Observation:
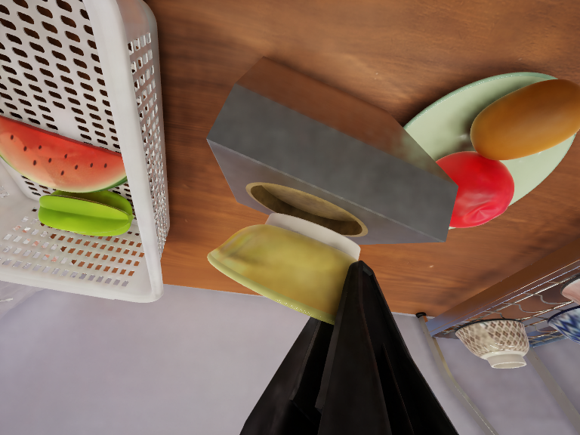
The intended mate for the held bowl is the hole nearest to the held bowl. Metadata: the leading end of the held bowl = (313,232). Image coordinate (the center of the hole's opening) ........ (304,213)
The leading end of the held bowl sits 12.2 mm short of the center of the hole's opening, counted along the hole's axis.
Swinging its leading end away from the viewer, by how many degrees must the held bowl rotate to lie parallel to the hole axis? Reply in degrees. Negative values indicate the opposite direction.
0.6

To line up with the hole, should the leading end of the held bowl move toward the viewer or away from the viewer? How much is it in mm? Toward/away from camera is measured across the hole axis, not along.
Can't tell exactly from this view: probably between 1 mm toward and 13 mm away. I'd look again from closer, or from another side.

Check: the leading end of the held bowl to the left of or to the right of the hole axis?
right

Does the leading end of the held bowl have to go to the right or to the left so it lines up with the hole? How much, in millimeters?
12 mm left

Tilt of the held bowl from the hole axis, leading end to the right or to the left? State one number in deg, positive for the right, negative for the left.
0.6

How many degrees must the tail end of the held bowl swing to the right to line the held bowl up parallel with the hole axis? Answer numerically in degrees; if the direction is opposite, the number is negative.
0.6

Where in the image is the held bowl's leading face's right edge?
(358,249)

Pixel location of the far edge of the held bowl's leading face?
(310,237)

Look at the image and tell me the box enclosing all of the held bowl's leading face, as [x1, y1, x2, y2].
[270, 212, 361, 249]

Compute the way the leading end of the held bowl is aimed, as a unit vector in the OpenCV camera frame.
[0.37, -0.91, 0.18]

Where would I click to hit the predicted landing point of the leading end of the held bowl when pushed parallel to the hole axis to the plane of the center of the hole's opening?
(319,217)

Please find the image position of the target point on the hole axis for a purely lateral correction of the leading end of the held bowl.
(298,228)

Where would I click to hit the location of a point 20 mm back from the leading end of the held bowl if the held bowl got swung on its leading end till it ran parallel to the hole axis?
(303,258)
